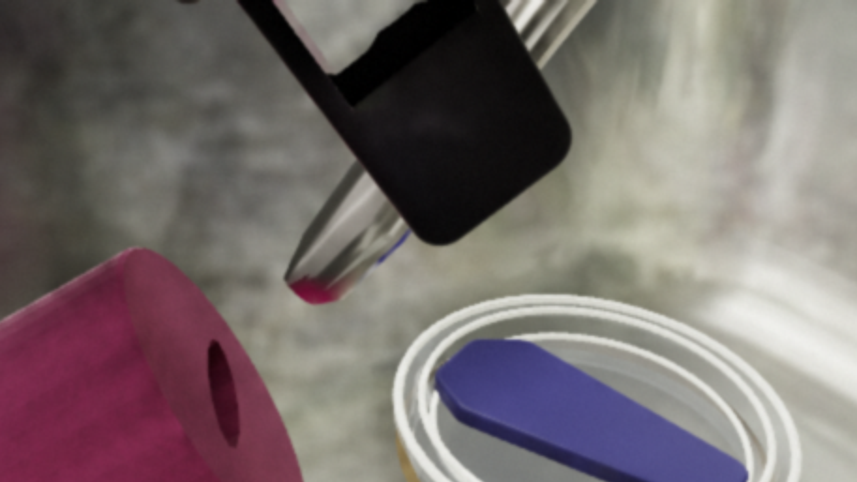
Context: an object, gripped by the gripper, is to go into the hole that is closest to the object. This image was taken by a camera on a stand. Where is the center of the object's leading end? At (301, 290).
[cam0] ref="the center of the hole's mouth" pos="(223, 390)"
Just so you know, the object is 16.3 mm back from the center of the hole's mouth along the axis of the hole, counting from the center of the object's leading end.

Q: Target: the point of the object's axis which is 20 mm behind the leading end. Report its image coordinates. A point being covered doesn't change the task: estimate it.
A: (396, 178)

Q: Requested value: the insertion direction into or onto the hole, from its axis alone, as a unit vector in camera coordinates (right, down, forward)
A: [-0.88, 0.47, 0.09]

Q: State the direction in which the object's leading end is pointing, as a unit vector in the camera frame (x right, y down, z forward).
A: [-0.66, 0.69, 0.29]

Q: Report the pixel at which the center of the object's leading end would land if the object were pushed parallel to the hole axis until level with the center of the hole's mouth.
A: (198, 346)

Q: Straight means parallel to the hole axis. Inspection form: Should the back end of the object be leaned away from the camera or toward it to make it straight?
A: The back end should be leaned 10° away from the camera.

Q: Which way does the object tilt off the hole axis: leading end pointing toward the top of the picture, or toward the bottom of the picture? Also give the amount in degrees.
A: Down, 19°
